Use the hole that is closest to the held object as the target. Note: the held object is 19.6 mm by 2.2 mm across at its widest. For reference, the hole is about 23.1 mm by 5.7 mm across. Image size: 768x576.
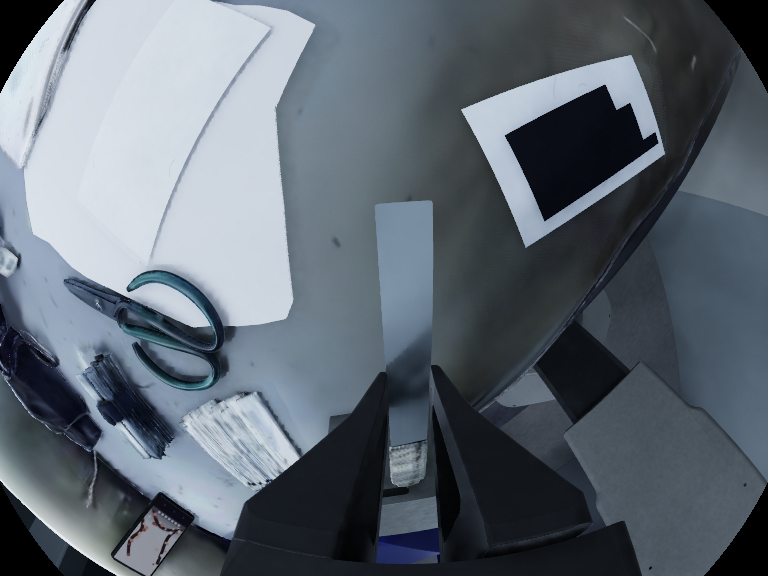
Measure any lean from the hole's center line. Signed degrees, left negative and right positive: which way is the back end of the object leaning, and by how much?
+9°
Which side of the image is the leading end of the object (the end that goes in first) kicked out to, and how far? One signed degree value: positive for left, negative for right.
9°
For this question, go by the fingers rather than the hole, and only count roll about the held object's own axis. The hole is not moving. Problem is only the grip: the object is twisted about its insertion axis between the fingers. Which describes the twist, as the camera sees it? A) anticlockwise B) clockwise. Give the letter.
A
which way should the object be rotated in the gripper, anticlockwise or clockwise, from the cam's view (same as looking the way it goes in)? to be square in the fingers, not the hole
clockwise
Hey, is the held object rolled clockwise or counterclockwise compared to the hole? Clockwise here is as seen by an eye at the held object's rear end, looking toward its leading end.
Counterclockwise
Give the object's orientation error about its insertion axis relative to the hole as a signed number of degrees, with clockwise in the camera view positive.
-8°
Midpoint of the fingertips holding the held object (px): (408, 380)
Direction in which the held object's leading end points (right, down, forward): [0.05, 0.91, 0.40]
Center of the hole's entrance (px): (389, 492)
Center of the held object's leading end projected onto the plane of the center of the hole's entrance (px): (409, 487)
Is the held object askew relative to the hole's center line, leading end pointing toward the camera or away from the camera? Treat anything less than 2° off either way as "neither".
Away
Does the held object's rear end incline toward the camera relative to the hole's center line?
Yes
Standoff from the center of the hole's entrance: 3.1 mm
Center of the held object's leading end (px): (408, 484)
